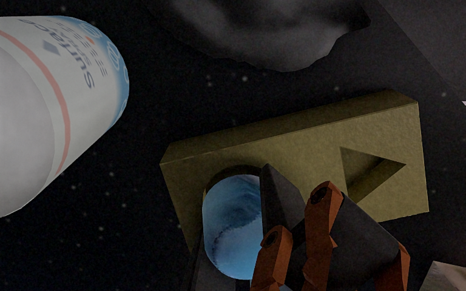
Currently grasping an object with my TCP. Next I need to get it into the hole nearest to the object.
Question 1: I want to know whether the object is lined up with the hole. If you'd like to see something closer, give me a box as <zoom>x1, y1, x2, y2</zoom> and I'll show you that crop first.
<zoom>170, 90, 330, 250</zoom>
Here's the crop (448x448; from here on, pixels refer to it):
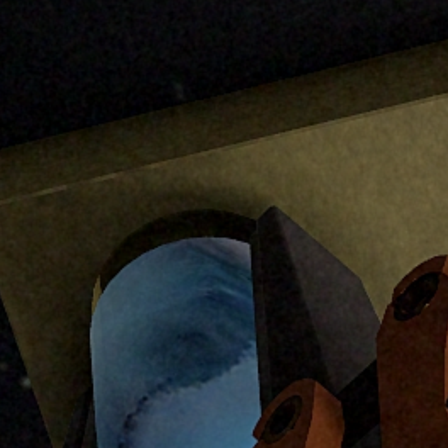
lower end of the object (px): (200,332)
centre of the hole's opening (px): (203,312)
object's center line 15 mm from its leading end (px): (211,386)
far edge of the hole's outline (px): (206,409)
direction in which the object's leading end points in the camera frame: [-0.10, -0.44, 0.89]
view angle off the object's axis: 36.0 degrees
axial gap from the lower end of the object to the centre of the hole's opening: 8 mm
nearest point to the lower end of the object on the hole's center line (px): (204,332)
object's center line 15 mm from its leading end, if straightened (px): (201,377)
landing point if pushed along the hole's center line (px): (200,312)

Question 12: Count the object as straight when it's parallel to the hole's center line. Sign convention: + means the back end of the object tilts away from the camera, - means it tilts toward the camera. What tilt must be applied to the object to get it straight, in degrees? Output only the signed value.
-7.0

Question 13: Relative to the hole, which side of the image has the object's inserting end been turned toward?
Left

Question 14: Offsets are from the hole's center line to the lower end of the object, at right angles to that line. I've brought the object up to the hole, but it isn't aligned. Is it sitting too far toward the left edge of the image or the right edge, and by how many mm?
The left edge, 1 mm

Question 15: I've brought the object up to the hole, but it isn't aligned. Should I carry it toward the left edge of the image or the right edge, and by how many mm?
The right edge, 1 mm
